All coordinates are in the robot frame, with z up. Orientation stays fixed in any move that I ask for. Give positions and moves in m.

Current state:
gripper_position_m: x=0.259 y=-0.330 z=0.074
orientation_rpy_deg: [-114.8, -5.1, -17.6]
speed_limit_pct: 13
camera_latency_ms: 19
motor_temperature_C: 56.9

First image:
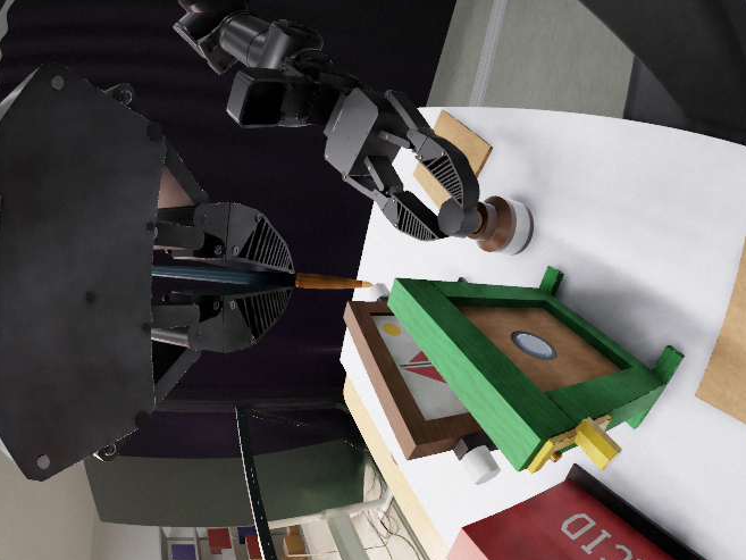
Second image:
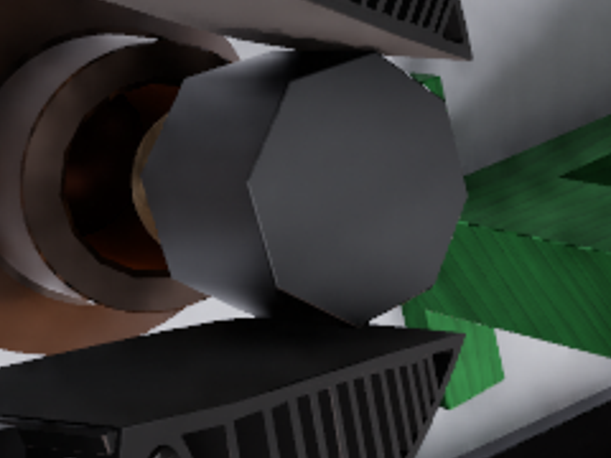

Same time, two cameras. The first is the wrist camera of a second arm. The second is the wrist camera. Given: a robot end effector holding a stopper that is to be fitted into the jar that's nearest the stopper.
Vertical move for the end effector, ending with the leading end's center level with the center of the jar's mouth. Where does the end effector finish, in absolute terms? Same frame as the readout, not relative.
x=0.259 y=-0.330 z=0.071

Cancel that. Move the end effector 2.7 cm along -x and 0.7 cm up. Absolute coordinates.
x=0.232 y=-0.330 z=0.081
